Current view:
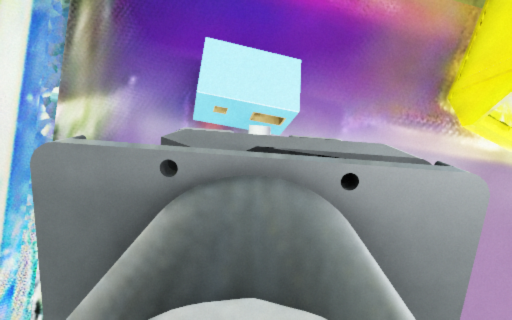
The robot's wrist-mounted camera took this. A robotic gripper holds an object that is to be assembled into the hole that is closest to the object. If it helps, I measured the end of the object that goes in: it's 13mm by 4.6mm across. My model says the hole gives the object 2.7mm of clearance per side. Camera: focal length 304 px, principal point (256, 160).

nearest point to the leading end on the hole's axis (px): (266, 129)
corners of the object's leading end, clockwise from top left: (249, 124), (271, 126), (270, 129), (248, 127)
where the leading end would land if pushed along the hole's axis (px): (260, 116)
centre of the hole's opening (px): (267, 119)
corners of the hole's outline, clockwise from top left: (254, 112), (284, 118), (279, 125), (250, 119)
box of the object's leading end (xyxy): [248, 124, 271, 129]
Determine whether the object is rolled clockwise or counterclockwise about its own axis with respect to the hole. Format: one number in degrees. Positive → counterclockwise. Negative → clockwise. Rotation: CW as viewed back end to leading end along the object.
+12
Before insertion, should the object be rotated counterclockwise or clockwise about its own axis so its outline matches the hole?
clockwise
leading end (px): (259, 127)
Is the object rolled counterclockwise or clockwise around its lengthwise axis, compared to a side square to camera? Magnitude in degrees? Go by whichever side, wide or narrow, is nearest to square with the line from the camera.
clockwise, 2°
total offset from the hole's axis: 5 mm
